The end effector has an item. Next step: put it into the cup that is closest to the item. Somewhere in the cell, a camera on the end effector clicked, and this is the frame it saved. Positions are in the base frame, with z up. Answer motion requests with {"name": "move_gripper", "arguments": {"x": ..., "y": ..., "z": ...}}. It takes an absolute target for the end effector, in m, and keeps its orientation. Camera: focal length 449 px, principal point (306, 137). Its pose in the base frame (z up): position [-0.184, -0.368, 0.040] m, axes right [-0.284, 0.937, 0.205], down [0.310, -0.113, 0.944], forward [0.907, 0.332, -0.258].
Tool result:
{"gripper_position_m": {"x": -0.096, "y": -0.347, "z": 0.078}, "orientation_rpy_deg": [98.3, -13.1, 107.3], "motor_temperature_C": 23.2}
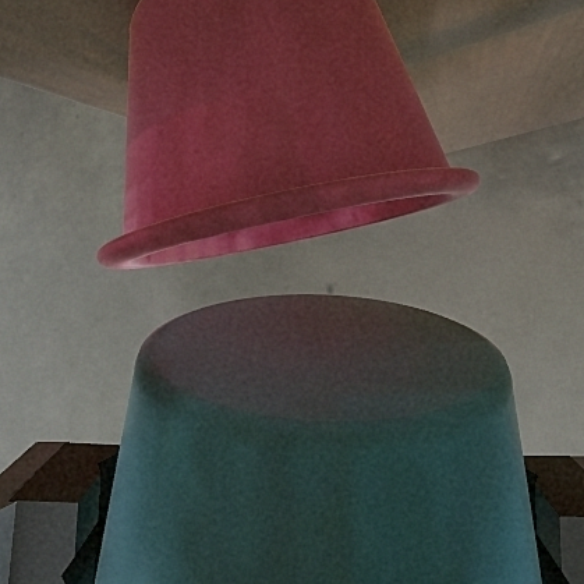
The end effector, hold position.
{"name": "move_gripper", "arguments": {"x": -0.096, "y": -0.347, "z": 0.078}}
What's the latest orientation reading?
[98.3, -13.1, 107.3]
